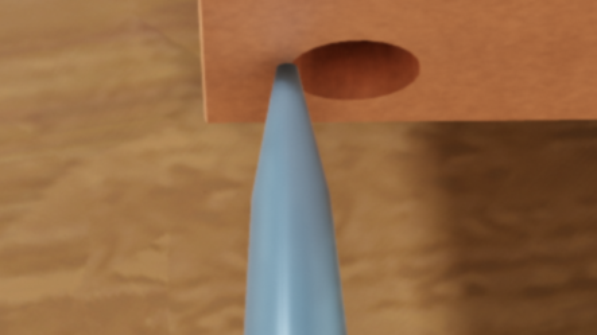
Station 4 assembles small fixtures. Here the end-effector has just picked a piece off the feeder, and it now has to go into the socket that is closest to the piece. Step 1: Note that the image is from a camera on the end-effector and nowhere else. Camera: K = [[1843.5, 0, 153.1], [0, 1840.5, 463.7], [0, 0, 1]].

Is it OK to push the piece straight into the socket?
No. Shift the piece 6 mm right and 2 mm to the far side. Then guide it straight in.

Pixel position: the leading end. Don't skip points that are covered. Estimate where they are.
(286, 68)

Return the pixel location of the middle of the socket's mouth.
(354, 71)

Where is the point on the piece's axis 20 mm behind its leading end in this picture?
(292, 271)

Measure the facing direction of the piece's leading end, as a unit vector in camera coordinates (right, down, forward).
[-0.01, -0.97, 0.26]

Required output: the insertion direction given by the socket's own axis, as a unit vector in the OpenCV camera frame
[0.01, -0.97, 0.25]

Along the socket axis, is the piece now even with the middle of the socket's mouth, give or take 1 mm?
yes

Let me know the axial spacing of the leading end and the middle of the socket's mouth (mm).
0 mm

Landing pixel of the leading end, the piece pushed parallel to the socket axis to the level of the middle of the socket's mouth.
(286, 63)

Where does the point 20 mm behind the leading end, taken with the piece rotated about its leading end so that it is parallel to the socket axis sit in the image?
(287, 272)

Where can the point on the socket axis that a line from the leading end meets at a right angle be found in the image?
(354, 75)
